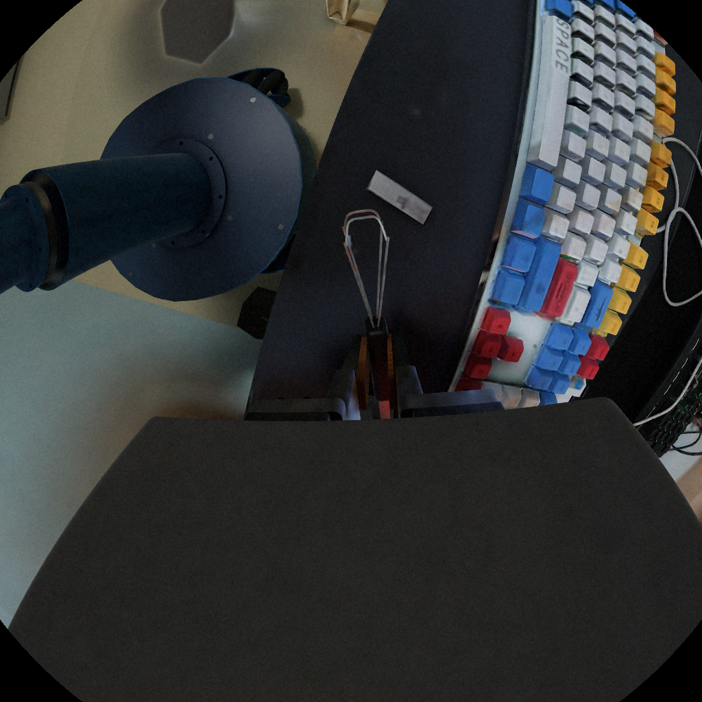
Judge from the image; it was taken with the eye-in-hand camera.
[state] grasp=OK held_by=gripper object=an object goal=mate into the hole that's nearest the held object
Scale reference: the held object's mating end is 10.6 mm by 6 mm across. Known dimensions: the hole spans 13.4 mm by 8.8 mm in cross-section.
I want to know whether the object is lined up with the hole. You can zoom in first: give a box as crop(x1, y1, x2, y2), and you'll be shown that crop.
crop(330, 370, 430, 470)
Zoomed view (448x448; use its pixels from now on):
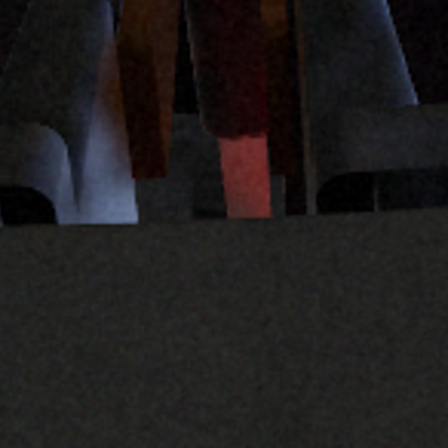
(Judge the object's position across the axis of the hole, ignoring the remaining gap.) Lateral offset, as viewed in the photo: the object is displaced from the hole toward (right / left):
Right
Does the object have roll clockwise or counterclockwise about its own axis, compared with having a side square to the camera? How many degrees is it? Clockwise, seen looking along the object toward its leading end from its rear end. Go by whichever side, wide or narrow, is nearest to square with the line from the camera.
Counterclockwise, 2°
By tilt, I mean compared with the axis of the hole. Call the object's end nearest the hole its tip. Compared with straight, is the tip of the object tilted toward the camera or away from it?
The tip is tilted 4° away from the camera.
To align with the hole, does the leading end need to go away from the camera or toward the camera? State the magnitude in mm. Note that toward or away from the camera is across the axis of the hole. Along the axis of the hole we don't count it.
Away, 0.5 mm
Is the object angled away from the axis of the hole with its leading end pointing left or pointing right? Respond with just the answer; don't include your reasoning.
Right
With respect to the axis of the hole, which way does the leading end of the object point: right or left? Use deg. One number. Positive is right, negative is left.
12
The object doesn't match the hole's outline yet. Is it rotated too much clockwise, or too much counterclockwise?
It's rotated too much counterclockwise.
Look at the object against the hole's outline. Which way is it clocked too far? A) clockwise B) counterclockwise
B
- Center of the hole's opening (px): (221, 209)
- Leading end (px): (247, 210)
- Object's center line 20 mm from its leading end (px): (239, 133)
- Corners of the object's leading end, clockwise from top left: (222, 182), (263, 177), (272, 238), (231, 244)
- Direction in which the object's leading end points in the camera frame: [0.14, 0.68, 0.72]
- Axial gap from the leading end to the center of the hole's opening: 2.4 mm
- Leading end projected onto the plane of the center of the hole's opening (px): (244, 218)
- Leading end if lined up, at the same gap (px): (224, 200)
